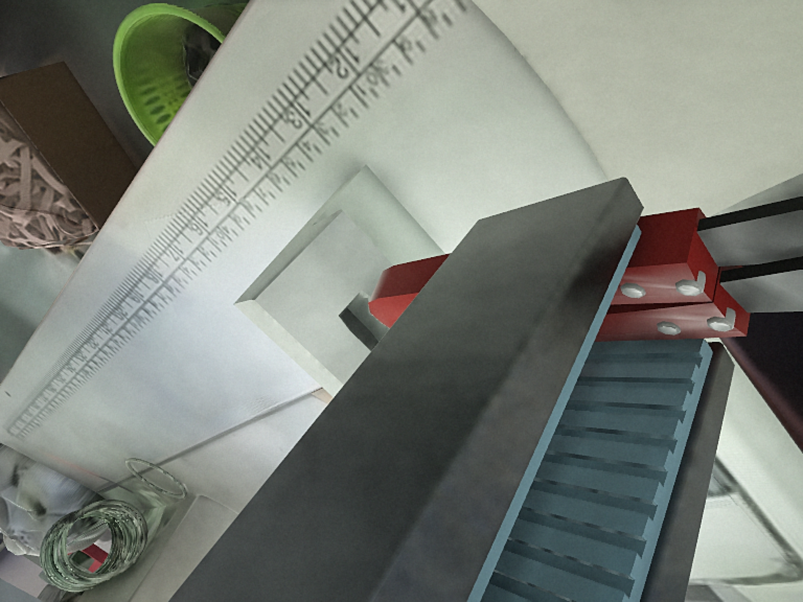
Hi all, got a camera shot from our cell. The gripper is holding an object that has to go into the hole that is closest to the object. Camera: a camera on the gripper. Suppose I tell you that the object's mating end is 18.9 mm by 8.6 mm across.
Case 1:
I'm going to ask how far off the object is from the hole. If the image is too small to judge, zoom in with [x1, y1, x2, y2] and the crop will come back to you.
[220, 132, 690, 602]
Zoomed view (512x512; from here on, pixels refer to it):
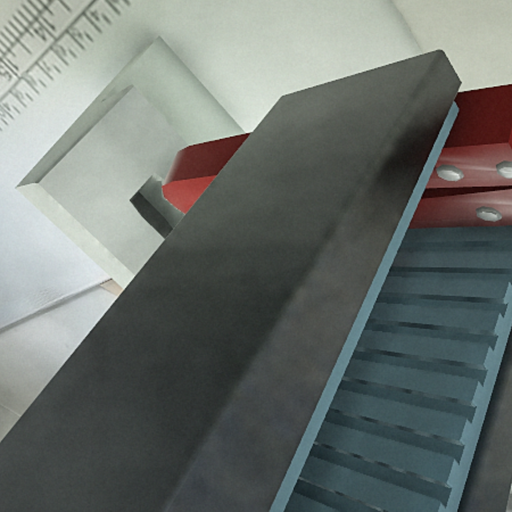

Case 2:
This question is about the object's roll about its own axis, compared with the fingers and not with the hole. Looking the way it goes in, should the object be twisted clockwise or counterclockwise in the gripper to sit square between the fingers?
It should be twisted clockwise in the gripper.

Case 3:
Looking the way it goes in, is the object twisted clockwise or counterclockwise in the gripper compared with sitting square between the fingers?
It's twisted counterclockwise in the gripper.

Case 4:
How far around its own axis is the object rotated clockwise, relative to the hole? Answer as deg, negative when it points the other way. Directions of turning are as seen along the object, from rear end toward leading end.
-14

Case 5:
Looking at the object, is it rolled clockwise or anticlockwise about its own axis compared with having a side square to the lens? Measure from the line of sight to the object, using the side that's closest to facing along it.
Clockwise

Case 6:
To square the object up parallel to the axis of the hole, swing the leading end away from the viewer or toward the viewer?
Away

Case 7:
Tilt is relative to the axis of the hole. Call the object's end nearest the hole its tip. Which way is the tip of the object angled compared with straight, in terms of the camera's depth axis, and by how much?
Toward the camera, 11°

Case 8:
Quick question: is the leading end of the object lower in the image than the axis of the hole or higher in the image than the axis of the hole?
Higher

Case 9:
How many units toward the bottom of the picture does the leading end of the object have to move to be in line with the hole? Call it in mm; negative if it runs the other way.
4.9

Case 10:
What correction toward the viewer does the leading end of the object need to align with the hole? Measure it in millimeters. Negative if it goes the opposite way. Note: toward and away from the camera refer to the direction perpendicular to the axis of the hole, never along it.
-1.9

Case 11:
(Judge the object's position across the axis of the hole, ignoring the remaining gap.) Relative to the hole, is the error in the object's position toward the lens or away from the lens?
Toward the lens

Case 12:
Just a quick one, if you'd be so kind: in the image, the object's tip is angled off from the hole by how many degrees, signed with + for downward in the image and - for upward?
+2°

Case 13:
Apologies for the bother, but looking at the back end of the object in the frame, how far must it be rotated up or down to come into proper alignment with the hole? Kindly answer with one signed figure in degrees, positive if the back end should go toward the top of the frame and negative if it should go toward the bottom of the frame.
-2°
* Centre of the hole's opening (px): (172, 217)
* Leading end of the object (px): (186, 193)
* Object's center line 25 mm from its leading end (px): (275, 184)
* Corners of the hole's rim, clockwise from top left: (156, 170), (215, 231), (189, 263), (127, 202)
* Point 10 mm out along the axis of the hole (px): (192, 217)
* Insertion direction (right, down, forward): [-0.43, 0.04, 0.90]
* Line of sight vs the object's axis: 36°
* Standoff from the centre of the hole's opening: 11.8 mm
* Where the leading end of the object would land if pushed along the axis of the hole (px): (164, 195)
